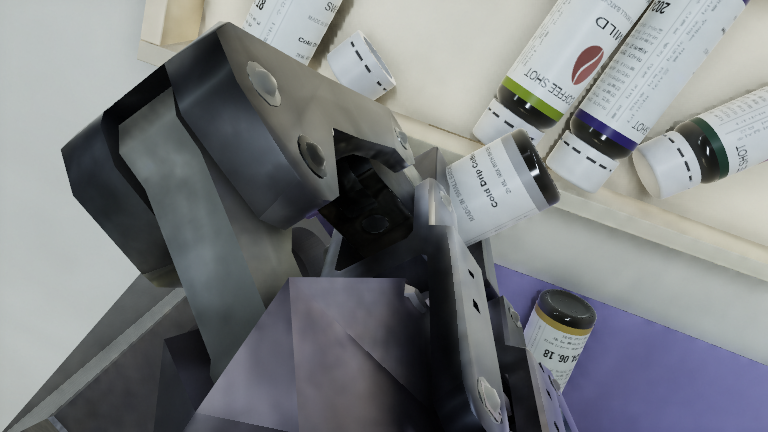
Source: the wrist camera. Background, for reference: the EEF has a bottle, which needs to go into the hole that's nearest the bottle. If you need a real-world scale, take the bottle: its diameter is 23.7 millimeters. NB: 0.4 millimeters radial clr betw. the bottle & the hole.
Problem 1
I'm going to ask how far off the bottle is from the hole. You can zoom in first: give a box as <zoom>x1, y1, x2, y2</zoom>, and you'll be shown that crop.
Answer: <zoom>210, 2, 640, 432</zoom>
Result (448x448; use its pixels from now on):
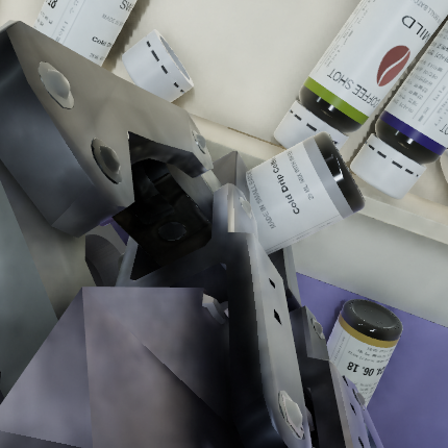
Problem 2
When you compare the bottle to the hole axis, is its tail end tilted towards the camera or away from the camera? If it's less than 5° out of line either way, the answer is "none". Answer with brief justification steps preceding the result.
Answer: If it were straight, the bottle would be seen about 56° from end-on
It's seen about 65° from end-on
Its tail end leans 65 - 56 = 9° away from the camera, so its leading end points towards the camera
=> Away
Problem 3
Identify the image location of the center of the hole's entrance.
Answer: [104, 269]
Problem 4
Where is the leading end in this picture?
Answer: [133, 277]
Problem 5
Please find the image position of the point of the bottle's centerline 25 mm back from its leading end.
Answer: [203, 241]
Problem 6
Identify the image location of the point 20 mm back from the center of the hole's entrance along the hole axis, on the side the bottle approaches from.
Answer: [153, 244]
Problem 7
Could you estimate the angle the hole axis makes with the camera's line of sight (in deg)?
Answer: 54
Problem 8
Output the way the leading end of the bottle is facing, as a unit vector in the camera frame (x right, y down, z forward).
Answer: [-0.84, 0.45, 0.31]
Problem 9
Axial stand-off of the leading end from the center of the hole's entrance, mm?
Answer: 8.6 mm
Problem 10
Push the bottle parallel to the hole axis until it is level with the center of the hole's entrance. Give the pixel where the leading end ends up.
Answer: [113, 287]
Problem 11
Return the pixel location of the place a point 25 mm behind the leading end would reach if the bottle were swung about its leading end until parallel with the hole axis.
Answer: [199, 244]
